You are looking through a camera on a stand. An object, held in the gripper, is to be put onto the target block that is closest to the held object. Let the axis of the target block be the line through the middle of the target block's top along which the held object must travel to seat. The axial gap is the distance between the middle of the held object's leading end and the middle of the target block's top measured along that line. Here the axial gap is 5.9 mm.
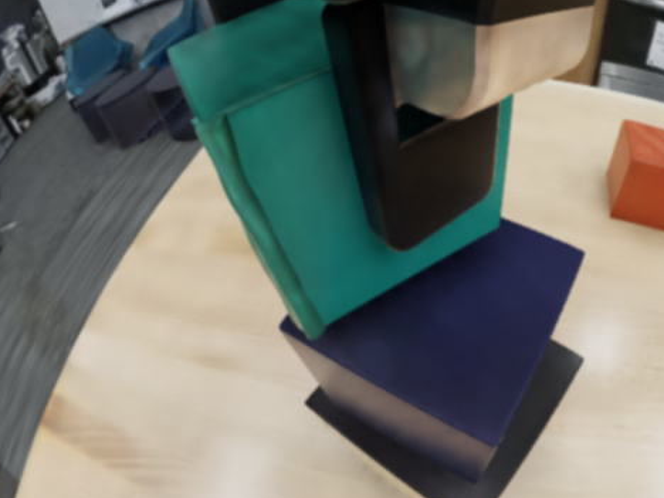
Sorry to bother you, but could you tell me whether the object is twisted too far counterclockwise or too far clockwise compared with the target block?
Clockwise

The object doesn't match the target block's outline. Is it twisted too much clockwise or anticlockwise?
clockwise

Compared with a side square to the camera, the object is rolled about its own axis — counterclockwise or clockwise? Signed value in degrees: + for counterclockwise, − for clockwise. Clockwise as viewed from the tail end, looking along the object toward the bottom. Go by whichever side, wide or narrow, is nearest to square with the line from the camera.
19

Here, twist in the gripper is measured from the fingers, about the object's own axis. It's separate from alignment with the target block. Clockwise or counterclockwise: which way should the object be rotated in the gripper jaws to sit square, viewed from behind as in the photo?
Counterclockwise

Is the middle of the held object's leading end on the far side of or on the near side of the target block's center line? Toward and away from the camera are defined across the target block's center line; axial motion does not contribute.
far side
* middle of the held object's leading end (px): (355, 215)
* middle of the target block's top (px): (439, 284)
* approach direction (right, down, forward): [0.08, 0.53, 0.85]
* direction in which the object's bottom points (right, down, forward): [0.08, 0.52, 0.85]
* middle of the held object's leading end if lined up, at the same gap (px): (439, 267)
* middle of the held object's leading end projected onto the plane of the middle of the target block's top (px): (360, 233)
